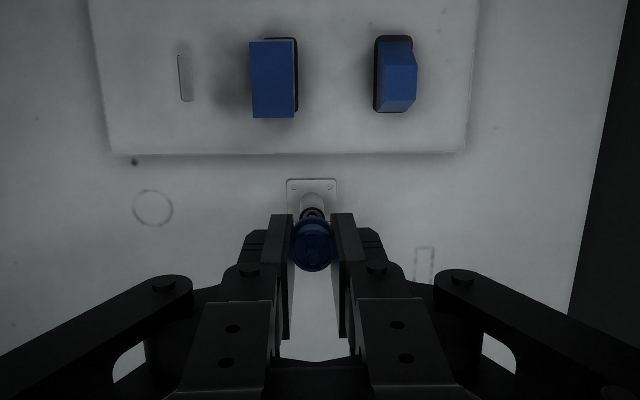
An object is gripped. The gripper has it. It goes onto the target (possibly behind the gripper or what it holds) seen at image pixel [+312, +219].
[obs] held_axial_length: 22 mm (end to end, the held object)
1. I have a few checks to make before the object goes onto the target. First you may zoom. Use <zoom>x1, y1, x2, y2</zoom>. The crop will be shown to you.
<zoom>270, 190, 370, 290</zoom>
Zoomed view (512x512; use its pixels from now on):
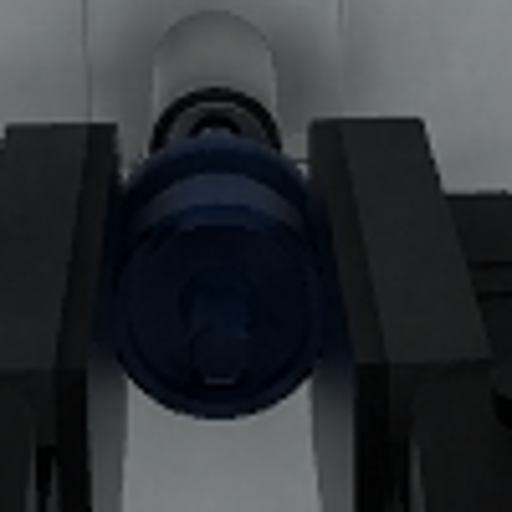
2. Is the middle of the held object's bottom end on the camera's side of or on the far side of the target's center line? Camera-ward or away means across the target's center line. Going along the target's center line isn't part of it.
far side
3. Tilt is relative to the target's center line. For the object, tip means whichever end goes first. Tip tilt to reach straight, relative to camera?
8.0° toward the camera.
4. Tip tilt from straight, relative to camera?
8.0° away from the camera.
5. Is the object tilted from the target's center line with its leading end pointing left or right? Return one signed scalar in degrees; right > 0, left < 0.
0.2
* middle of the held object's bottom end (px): [216, 240]
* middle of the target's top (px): [215, 152]
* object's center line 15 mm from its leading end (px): [217, 313]
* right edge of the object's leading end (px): [329, 237]
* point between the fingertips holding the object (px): [217, 314]
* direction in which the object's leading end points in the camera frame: [-0.02, -0.21, 0.98]
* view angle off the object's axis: 16.4 degrees
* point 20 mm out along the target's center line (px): [219, 286]
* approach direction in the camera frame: [-0.02, -0.34, 0.94]
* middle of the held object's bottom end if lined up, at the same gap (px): [216, 163]
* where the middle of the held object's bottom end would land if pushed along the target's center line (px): [216, 228]
